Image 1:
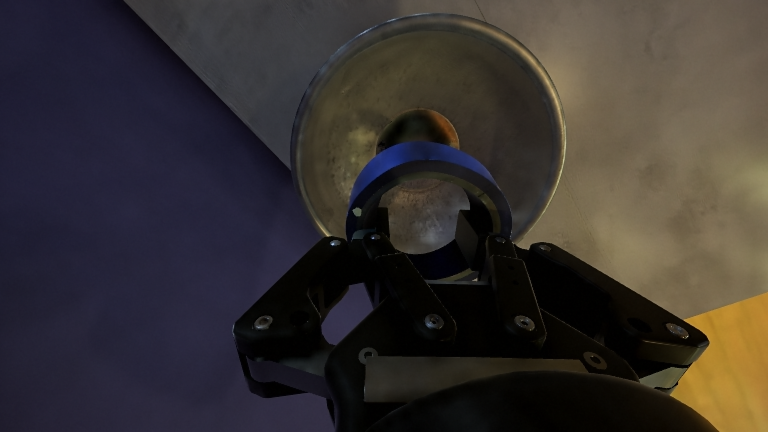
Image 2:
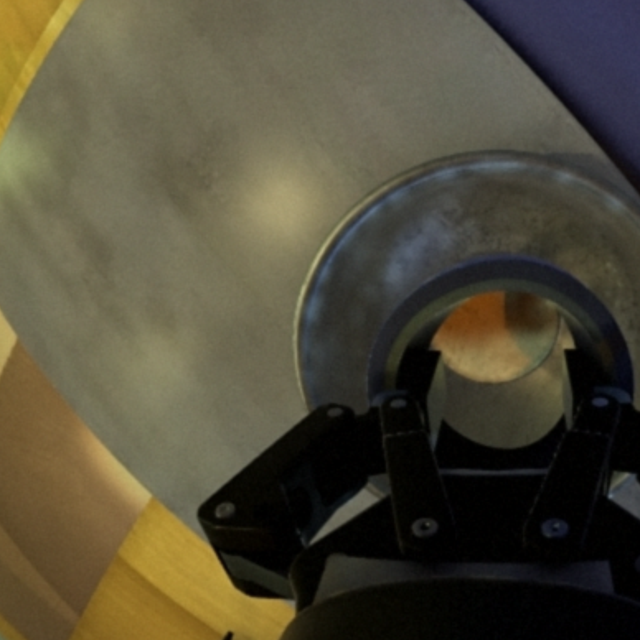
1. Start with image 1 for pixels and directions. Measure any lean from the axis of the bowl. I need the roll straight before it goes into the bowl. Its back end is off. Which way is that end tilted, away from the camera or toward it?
Away from the camera.
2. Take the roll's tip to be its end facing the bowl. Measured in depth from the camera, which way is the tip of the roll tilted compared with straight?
Toward the camera
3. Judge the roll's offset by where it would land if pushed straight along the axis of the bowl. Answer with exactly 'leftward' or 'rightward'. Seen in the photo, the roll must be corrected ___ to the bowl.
rightward
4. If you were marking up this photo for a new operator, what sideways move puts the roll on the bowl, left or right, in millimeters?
Right, 2 mm
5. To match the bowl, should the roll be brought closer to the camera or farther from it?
Closer
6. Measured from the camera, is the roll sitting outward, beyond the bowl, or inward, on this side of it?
Outward
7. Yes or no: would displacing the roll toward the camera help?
Yes
